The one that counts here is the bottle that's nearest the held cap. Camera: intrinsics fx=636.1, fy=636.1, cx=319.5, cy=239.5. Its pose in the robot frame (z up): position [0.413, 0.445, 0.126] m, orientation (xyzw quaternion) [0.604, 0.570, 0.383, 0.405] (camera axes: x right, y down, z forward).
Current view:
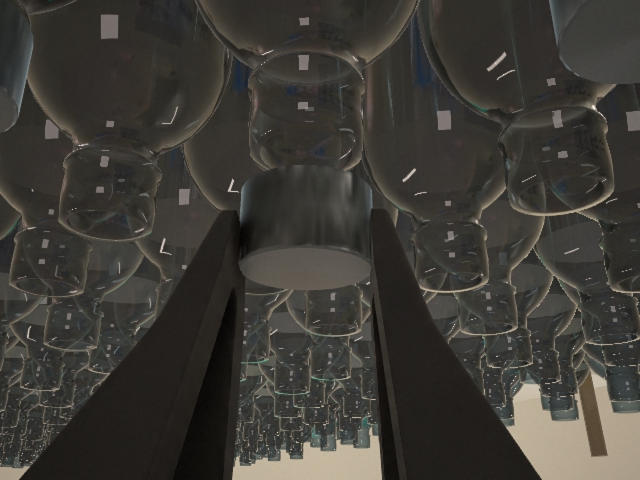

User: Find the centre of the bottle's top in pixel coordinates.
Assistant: [306, 154]
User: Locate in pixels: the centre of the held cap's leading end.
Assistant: [306, 195]
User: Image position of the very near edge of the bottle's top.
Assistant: [306, 123]
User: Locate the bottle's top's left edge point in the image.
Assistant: [249, 153]
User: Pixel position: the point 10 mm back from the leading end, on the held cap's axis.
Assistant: [306, 239]
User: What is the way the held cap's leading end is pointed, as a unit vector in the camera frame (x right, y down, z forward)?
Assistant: [0.00, -0.93, 0.37]
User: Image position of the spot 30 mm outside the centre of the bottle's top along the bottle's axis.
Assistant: [305, 286]
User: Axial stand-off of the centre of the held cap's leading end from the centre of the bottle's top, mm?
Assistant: 9.1 mm
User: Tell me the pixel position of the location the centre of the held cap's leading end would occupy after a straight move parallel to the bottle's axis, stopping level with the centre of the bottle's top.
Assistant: [307, 158]
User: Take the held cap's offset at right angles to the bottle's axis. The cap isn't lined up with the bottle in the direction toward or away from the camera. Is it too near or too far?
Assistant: Too far
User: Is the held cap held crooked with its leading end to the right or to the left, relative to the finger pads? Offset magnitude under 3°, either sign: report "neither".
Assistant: neither
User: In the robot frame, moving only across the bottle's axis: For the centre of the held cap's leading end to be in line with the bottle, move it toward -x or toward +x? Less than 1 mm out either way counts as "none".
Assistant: -x
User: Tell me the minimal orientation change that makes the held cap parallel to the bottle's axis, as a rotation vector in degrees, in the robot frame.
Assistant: [0, -1, 0]
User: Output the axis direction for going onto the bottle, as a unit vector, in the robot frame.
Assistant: [0.00, 0.00, -1.00]
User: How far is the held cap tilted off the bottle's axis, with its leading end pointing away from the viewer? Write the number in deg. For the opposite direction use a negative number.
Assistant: -1
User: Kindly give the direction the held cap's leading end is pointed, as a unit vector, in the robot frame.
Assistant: [-0.01, 0.01, -1.00]
